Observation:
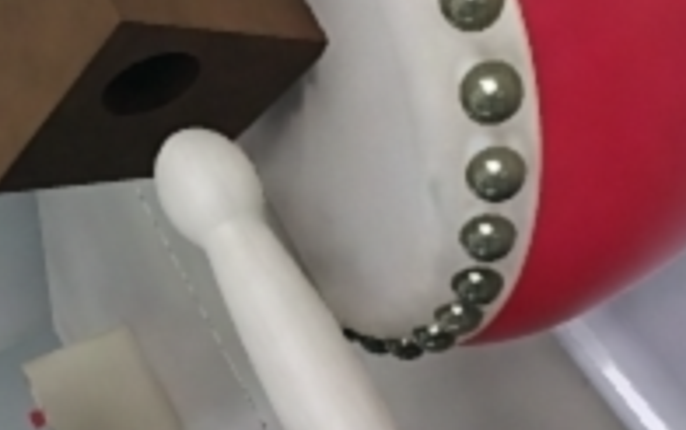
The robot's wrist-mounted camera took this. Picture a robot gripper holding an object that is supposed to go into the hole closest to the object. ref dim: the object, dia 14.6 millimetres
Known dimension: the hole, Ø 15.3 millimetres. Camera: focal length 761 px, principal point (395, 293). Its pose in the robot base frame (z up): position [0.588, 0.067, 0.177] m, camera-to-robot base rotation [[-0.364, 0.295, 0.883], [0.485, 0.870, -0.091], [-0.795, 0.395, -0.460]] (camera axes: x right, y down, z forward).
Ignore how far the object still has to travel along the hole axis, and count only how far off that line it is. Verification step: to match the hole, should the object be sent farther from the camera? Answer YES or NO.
NO

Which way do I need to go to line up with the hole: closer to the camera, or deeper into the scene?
Closer to the camera.

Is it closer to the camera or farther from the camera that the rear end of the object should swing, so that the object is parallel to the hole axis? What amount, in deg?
Farther, 1°

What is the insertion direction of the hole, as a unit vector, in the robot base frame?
[0.00, -1.00, 0.00]

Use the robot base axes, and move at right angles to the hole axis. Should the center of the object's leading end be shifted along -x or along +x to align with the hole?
-x

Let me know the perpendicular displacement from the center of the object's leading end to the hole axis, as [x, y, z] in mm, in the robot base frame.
[-4.7, 0.0, 1.6]

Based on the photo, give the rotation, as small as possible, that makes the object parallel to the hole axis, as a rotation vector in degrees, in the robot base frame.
[0, 0, -1]

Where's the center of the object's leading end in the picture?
(179, 135)

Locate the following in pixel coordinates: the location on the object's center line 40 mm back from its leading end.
(307, 366)

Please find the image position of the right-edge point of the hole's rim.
(200, 62)

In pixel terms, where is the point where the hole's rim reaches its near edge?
(139, 61)

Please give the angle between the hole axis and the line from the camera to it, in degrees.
63°

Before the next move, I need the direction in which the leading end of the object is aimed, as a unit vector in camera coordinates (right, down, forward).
[-0.49, -0.86, 0.11]

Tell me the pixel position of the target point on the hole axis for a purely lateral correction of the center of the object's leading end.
(172, 122)
